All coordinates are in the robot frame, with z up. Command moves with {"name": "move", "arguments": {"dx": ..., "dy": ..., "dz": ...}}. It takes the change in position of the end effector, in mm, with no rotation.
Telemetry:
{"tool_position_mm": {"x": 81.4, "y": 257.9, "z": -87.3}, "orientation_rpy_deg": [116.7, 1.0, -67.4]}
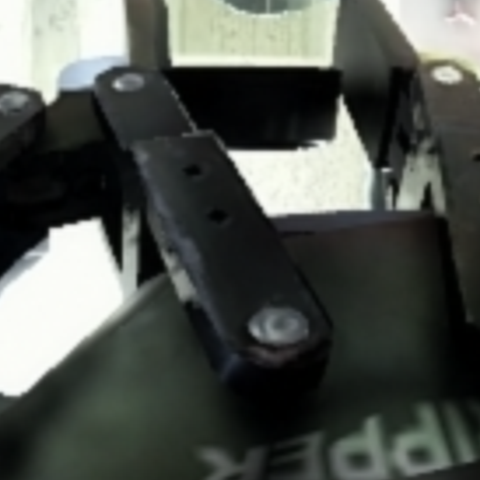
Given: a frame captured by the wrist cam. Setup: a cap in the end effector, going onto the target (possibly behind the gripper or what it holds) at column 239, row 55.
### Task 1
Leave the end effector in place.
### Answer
{"name": "move", "arguments": {"dx": 0.0, "dy": 0.0, "dz": 0.0}}
